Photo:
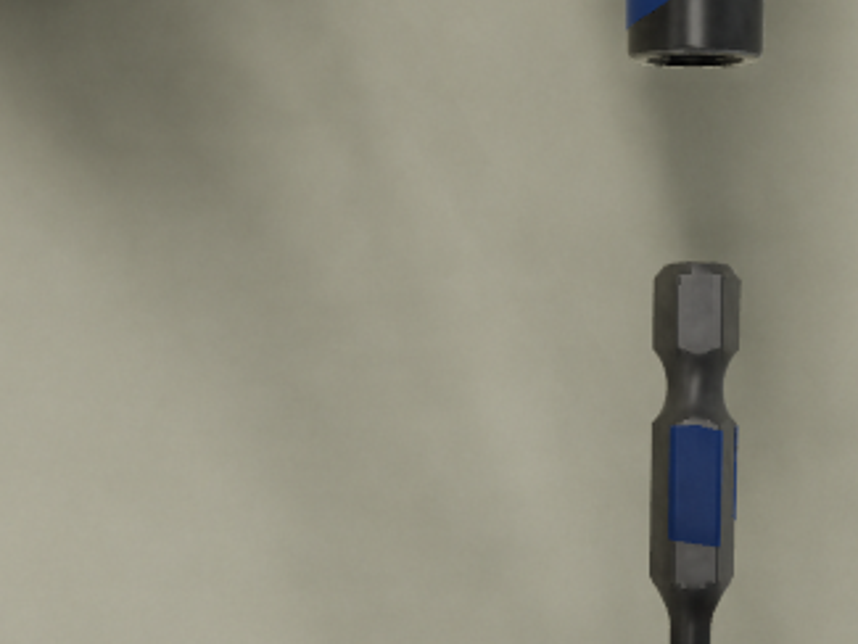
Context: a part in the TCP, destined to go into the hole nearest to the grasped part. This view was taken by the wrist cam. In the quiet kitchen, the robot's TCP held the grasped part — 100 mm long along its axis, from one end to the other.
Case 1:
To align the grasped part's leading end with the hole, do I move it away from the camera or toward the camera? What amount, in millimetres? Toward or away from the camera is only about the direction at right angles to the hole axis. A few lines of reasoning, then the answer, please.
Leading end at [697, 265], hole at [695, 60]
Gap along the axis ≈ 14.9 mm
Pushed straight in, it lands at [700, 65]
Its miss has a component of 4.2 px away from the camera
Scale that way ≈ 1.51 px/mm
Offset = 4.2 / 1.51 = 2.8 mm
So: Toward, 2.8 mm
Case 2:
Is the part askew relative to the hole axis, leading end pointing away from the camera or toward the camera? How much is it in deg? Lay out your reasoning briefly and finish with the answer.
If it were straight, the part would be seen about 92° from end-on
It's seen about 84° from end-on
Its back end leans 92 - 84 = 8° toward the camera, so its leading end points away from the camera
So: Away, 8°
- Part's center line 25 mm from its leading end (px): [691, 571]
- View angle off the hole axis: 84°
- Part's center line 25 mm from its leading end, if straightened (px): [692, 563]
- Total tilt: 9°
